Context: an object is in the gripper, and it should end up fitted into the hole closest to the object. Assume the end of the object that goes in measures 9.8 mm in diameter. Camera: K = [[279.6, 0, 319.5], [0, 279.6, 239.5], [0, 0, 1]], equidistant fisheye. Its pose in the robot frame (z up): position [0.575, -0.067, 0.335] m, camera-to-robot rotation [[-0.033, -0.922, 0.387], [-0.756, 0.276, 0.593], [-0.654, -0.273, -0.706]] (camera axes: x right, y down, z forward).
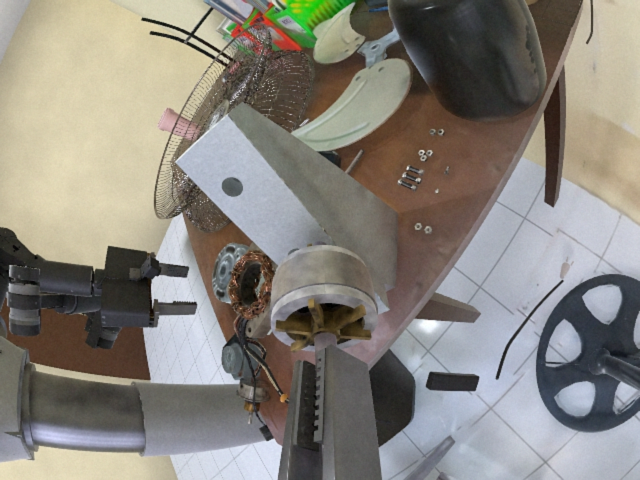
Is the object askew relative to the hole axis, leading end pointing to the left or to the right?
left

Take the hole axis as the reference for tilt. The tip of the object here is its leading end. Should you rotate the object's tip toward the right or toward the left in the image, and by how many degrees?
Toward the right, 2°

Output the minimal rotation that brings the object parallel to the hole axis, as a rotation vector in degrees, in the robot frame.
[-1, 1, -1]

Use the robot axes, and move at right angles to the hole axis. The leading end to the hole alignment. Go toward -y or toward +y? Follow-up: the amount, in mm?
+y, 19.3 mm

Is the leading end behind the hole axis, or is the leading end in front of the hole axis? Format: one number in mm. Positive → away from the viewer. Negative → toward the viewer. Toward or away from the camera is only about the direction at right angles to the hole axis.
-14.9

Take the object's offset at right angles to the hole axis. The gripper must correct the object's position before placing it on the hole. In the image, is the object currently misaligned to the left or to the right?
To the right

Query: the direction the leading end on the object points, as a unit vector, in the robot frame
[0.89, 0.31, -0.34]

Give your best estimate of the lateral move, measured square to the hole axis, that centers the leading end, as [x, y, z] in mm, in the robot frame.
[-6.2, 19.3, 0.3]
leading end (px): (319, 247)
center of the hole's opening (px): (297, 255)
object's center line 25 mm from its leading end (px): (321, 277)
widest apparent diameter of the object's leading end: 16 px
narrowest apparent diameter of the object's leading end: 12 px
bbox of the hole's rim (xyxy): [287, 248, 307, 262]
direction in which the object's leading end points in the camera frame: [-0.04, -0.64, 0.77]
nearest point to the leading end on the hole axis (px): (296, 264)
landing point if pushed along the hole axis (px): (319, 239)
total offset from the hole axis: 20.3 mm
